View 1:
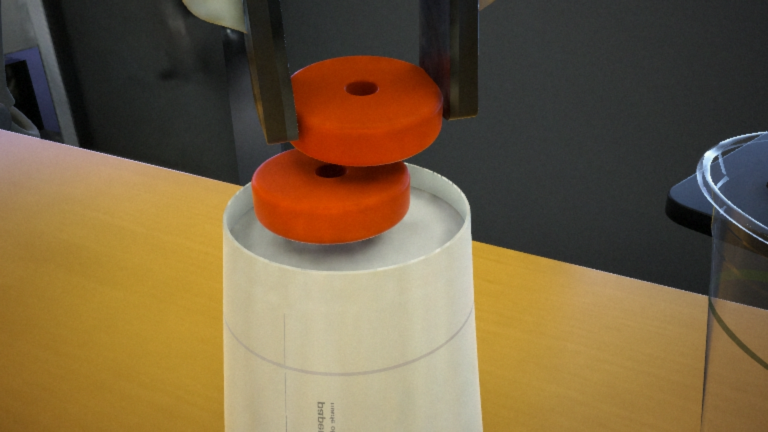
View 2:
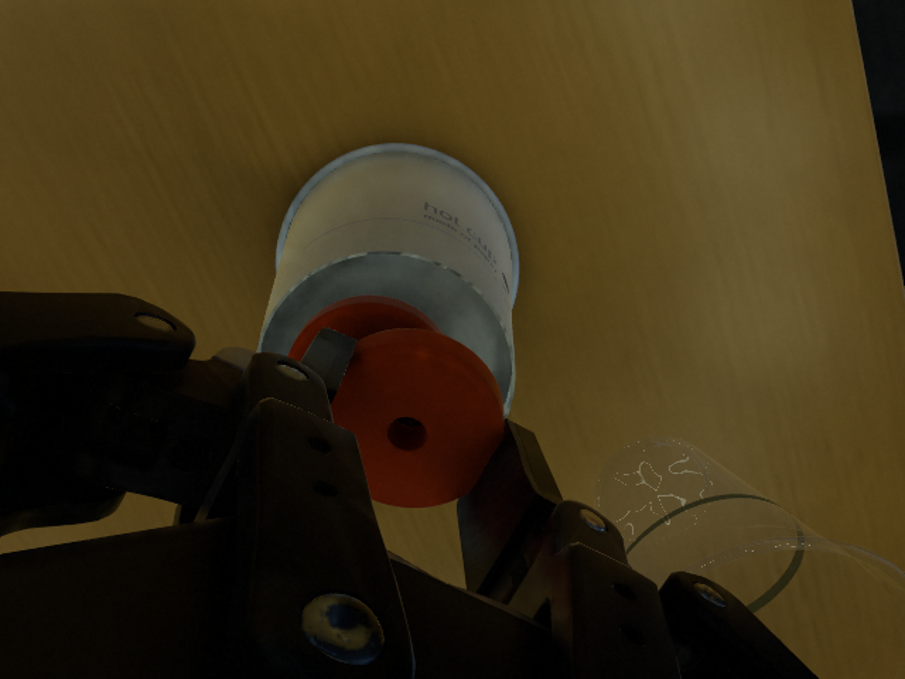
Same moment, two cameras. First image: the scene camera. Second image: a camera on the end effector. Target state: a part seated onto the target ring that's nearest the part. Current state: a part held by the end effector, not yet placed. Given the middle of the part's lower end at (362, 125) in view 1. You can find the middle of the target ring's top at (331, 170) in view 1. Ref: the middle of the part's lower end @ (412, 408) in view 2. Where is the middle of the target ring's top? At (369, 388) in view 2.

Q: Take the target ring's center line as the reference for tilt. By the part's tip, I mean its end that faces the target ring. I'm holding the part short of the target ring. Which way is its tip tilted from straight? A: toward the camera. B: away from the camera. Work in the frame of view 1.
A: B
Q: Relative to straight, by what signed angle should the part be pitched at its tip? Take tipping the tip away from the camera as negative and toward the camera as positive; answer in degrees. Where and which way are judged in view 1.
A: +10°
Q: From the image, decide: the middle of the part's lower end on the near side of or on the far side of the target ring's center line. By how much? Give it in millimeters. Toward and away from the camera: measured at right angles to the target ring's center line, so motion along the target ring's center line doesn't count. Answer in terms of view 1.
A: Far side, 5.3 mm
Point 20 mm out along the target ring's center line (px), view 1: (327, 87)
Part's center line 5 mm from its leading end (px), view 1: (361, 106)
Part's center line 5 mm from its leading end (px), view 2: (409, 420)
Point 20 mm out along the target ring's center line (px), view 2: (363, 428)
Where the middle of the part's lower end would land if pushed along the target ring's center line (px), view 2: (413, 391)
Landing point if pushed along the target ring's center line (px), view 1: (363, 160)
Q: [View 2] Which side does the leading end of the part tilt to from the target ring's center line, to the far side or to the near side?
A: Near side
